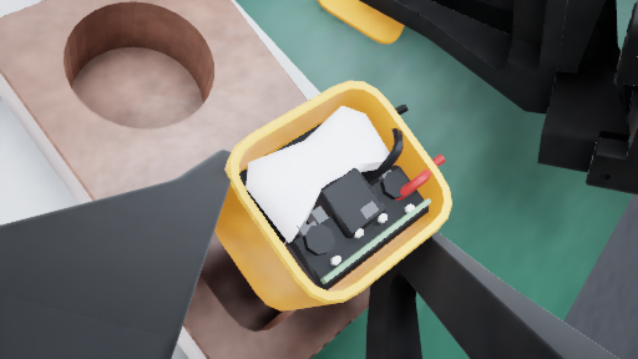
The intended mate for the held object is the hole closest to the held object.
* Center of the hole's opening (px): (270, 234)
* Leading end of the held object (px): (293, 226)
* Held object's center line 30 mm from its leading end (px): (339, 189)
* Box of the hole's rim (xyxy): [175, 149, 356, 331]
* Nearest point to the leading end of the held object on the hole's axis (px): (281, 224)
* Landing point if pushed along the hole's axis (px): (282, 237)
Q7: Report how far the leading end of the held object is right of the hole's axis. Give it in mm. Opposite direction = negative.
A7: 3.0
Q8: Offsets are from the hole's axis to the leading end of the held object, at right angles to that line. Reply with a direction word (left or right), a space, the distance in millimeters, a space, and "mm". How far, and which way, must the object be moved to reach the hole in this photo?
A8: left 3.0 mm
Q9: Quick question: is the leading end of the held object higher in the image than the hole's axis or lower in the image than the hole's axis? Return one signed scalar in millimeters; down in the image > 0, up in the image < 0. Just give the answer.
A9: 0.4
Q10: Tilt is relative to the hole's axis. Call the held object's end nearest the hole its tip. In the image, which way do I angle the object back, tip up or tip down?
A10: Tip down
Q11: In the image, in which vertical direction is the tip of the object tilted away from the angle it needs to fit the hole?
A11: Up
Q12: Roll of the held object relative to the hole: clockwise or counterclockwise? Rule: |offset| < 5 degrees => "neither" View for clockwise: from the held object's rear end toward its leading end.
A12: neither
